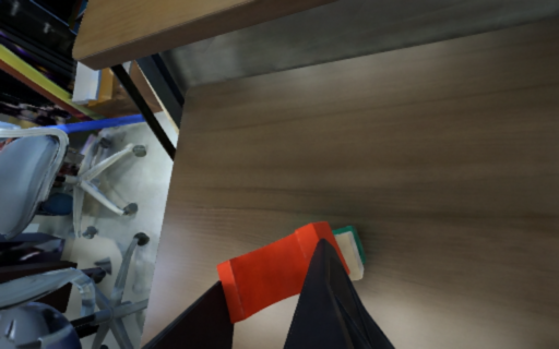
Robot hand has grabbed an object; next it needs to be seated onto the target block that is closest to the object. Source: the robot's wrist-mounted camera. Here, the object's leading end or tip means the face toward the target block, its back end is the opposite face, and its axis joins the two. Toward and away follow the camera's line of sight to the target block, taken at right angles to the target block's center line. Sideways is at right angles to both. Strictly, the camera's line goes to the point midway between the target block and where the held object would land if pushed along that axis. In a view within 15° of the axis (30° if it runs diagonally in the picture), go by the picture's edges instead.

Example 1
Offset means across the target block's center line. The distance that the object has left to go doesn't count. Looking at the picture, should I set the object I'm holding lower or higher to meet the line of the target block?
lower
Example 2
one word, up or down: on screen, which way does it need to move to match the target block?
down
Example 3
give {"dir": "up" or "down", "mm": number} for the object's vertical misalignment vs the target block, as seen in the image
{"dir": "up", "mm": 5.3}
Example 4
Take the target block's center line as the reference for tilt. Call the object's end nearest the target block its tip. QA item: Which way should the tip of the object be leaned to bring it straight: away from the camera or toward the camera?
The tip should be leaned 4.2° away from the camera.
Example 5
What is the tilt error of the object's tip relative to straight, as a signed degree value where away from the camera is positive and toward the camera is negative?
-4.2°
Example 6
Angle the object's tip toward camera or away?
away
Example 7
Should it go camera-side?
Yes.
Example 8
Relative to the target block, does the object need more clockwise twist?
Yes.
